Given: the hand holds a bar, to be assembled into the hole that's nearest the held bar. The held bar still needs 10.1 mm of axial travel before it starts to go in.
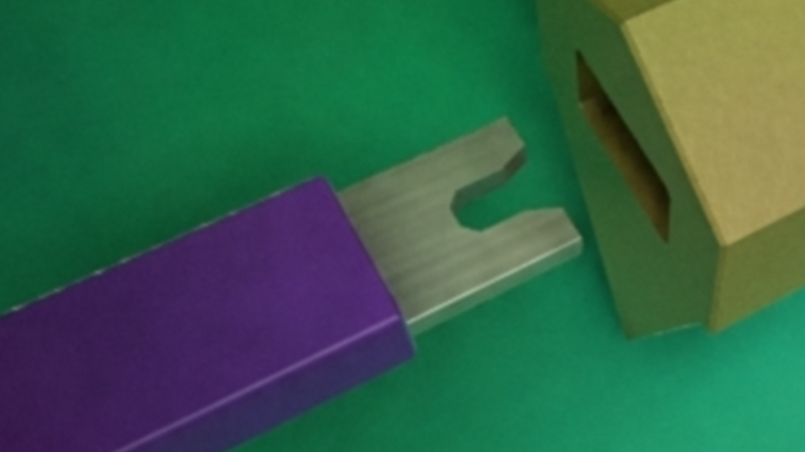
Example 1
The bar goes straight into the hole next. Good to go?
Yes. It's lined up and straight, so slide it straight in.

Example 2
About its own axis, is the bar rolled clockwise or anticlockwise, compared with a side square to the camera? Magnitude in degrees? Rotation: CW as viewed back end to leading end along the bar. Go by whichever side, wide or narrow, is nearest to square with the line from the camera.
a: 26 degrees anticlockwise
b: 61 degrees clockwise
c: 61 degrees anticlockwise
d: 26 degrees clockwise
a
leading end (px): (544, 183)
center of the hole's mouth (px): (622, 148)
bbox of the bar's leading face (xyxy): [506, 114, 583, 253]
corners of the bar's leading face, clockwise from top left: (506, 114), (582, 238), (583, 253), (508, 132)
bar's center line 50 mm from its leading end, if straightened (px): (107, 387)
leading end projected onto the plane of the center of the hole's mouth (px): (622, 147)
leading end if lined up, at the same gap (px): (544, 184)
